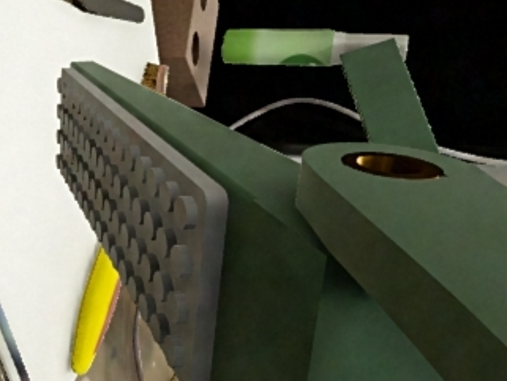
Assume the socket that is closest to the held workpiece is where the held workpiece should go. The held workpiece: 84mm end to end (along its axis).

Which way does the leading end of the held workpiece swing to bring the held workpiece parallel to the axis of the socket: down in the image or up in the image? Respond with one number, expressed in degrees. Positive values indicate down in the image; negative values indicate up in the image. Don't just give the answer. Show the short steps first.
Leading end at (225, 46)
50 mm back along its center line: (326, 48)
If it were straight, that would be at (327, 42)
The difference has a component of 6.3 px down in the image
At about 1.91 px/mm, that's 6.3 / 1.91 = 3.3 mm
Its tail end leans asin(3.3 / 50) = 4° that way, so its leading end points up in the image
Answer: 4
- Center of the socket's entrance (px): (195, 48)
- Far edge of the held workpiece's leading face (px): (228, 46)
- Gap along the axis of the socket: 16.9 mm
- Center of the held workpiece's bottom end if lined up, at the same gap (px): (226, 47)
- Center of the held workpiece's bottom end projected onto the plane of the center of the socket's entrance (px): (194, 47)
